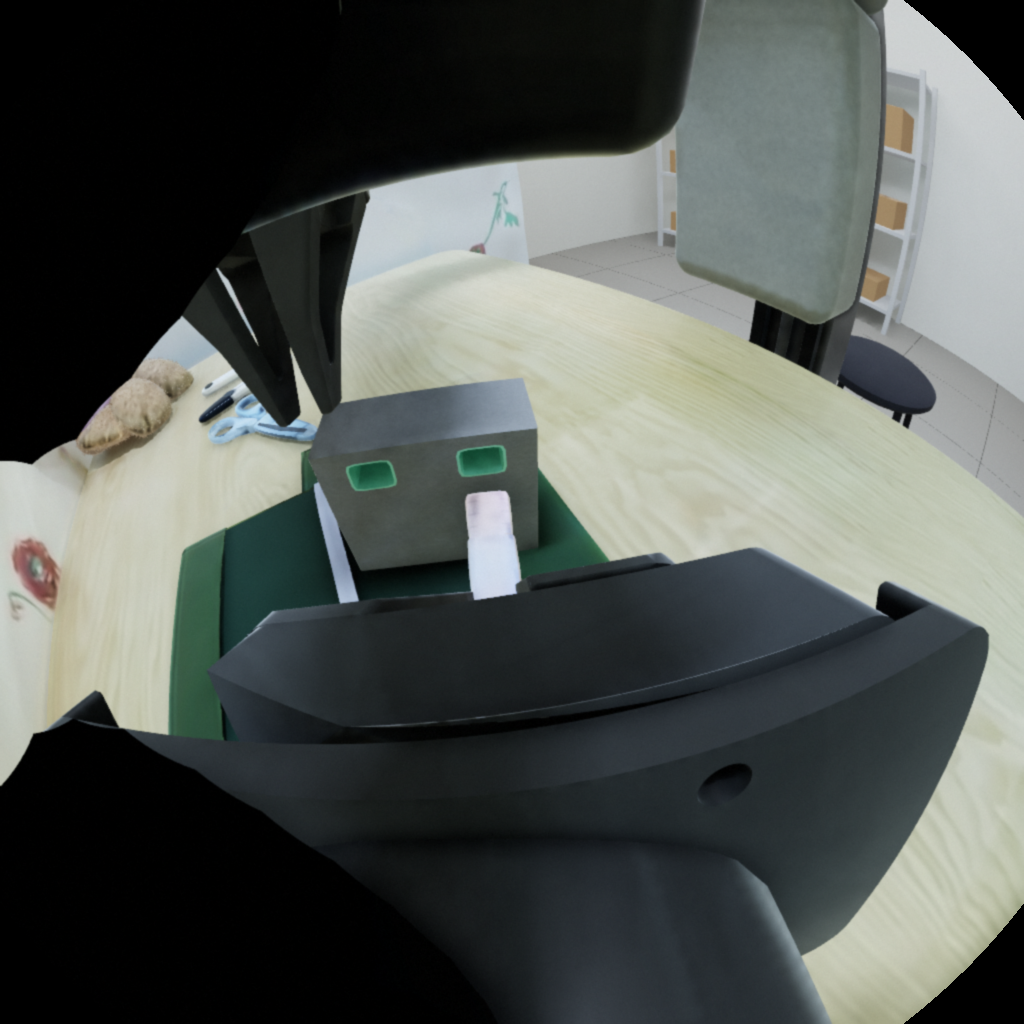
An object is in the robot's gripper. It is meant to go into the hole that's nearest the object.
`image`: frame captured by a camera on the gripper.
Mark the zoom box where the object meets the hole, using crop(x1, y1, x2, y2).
crop(340, 400, 560, 620)
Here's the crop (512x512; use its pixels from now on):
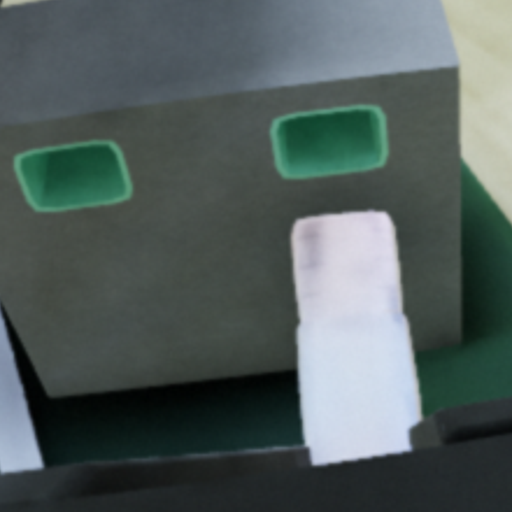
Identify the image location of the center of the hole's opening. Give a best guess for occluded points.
(330, 142)
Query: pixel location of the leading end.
(342, 226)
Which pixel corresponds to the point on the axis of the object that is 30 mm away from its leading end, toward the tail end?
(360, 399)
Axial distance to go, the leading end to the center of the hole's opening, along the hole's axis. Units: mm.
14 mm
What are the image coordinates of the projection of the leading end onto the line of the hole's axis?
(337, 205)
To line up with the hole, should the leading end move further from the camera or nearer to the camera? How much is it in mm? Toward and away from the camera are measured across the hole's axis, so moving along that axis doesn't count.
nearer, 4 mm
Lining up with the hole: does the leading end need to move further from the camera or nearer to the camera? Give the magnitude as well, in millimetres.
nearer, 4 mm
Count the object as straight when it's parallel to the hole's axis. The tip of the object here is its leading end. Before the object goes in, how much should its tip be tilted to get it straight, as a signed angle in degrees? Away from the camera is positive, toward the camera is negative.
+4°
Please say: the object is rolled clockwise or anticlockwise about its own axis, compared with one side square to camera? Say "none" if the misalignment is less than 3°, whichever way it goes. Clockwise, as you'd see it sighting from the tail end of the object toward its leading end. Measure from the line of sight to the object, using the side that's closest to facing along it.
none
